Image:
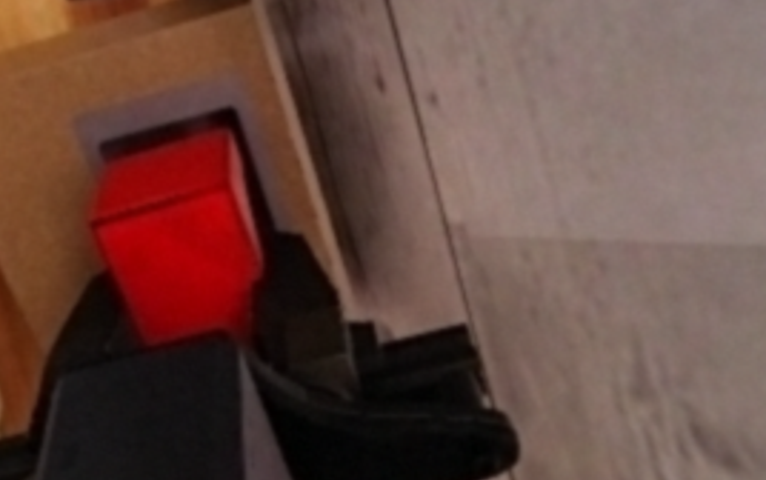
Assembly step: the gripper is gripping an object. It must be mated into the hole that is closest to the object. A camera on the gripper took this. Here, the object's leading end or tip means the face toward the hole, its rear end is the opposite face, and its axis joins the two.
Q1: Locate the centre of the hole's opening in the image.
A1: x=208, y=242
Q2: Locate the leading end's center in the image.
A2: x=210, y=259
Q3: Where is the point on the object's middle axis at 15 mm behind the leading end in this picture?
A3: x=208, y=292
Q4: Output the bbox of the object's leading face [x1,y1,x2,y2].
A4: [104, 125, 306, 378]
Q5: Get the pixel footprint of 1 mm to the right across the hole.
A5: 4.0
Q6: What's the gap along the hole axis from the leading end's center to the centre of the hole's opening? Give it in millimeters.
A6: 13.3 mm
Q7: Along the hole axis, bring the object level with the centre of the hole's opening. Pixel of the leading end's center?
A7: x=214, y=231
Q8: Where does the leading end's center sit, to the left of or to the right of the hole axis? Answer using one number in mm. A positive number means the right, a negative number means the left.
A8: 1.0
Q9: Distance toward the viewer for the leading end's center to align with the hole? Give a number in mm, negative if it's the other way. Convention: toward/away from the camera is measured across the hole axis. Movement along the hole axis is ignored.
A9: -3.2
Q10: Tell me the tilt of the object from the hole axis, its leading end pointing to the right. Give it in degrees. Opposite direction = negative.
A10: -3
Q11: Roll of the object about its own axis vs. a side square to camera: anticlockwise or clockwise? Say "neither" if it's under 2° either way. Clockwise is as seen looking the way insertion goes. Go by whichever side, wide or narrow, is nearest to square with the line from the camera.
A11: anticlockwise
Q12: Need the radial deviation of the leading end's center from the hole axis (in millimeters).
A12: 3.4
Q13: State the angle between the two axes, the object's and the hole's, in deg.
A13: 4
